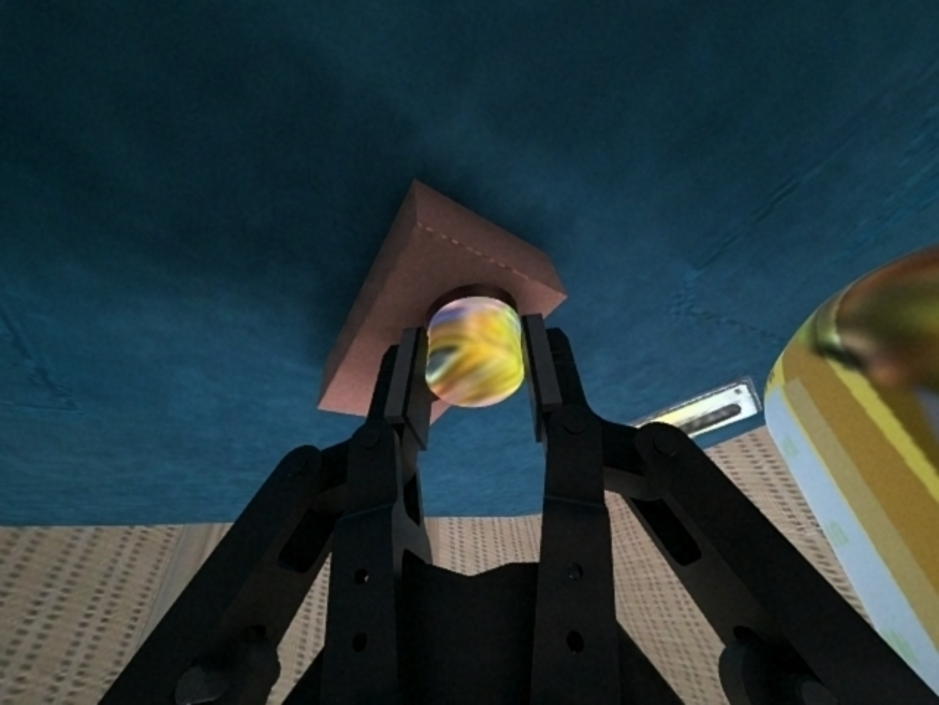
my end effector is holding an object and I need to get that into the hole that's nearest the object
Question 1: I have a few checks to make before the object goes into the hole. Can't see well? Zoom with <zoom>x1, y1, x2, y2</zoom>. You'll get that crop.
<zoom>400, 250, 560, 410</zoom>
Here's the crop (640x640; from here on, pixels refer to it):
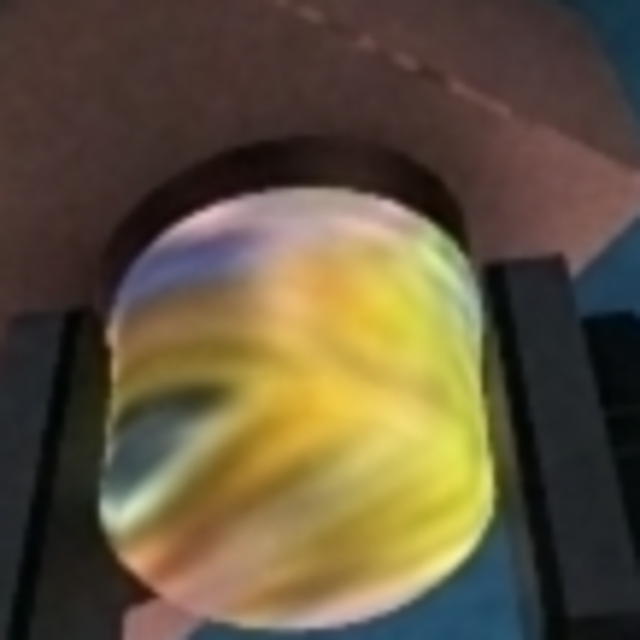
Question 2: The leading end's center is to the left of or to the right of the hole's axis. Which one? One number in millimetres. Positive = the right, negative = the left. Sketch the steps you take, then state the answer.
Leading end at (295, 330), hole at (283, 283)
Gap along the axis ≈ 6.0 mm
Pushed straight in, it lands at (286, 284)
Its miss has a component of 3.2 px to the right
Scale that way ≈ 10.28 px/mm
Offset = 3.2 / 10.28 = 0.3 mm
Answer: 0.3
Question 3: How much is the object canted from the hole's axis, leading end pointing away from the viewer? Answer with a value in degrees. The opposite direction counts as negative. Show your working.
If it were straight, the object would be seen about 49° from end-on
It's seen about 45° from end-on
Its back end leans 49 - 45 = 4° toward the viewer, so its leading end points away from the viewer
Answer: 4
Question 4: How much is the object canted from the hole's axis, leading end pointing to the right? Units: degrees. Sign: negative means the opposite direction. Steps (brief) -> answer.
Leading end at (295, 330)
20 mm back along its center line: (299, 498)
If it were straight, that would be at (329, 504)
The difference has a component of 28.1 px to the left
At about 11.83 px/mm, that's 28.1 / 11.83 = 2.4 mm
Its back end leans asin(2.4 / 20) = 7° that way, so its leading end points to the right
Answer: 7
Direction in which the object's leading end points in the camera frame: [-0.01, -0.75, 0.67]
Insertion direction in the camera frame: [-0.14, -0.78, 0.61]
